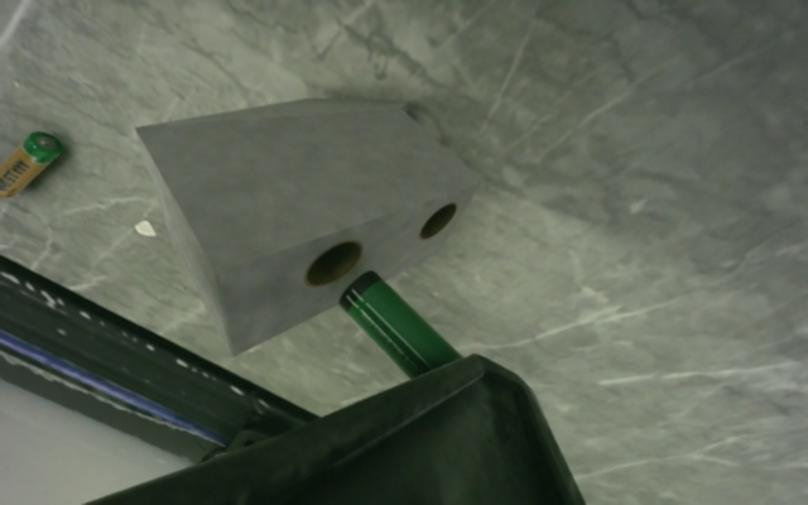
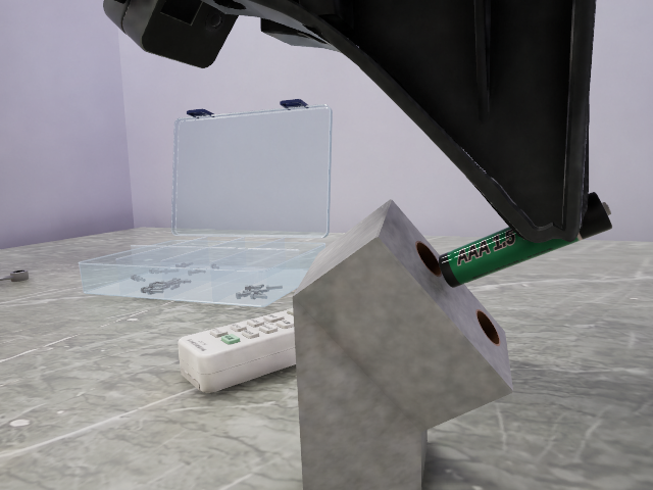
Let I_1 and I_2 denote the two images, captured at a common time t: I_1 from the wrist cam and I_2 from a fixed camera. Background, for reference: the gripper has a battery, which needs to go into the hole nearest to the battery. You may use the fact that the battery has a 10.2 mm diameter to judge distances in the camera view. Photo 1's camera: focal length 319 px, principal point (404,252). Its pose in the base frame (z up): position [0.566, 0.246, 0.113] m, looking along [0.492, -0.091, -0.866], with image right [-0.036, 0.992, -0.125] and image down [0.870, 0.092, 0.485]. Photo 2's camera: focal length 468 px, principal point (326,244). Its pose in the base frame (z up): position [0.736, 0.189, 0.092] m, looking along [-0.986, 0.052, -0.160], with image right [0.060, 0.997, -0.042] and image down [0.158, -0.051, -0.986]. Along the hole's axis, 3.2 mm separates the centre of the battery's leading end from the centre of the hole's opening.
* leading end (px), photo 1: (354,286)
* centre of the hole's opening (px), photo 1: (335,264)
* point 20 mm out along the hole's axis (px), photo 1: (399,350)
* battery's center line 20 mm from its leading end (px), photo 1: (425,357)
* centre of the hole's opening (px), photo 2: (428,258)
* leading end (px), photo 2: (444,272)
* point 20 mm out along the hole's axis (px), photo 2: (485,222)
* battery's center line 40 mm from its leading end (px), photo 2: (590,214)
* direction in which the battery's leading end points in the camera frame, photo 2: [-0.80, 0.39, 0.46]
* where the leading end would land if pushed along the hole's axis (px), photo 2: (436,277)
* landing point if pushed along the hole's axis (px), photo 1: (346,275)
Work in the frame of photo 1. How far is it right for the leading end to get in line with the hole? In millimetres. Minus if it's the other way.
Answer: -0.5
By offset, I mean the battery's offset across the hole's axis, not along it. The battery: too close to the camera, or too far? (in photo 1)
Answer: Too far
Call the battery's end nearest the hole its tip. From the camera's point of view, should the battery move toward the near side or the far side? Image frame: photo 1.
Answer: Toward the near side.
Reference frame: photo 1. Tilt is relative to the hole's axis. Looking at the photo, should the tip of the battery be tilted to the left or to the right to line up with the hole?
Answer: To the right.
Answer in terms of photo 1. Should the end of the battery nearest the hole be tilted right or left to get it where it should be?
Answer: right
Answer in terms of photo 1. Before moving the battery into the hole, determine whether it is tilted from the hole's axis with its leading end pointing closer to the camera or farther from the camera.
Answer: closer
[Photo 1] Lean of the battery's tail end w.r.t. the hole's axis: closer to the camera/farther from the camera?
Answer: farther
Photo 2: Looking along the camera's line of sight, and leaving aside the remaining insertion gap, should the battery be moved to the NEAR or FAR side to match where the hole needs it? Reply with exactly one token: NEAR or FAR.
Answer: FAR
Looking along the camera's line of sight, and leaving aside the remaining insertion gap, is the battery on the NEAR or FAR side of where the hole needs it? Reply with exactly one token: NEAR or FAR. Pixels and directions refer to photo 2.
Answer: NEAR
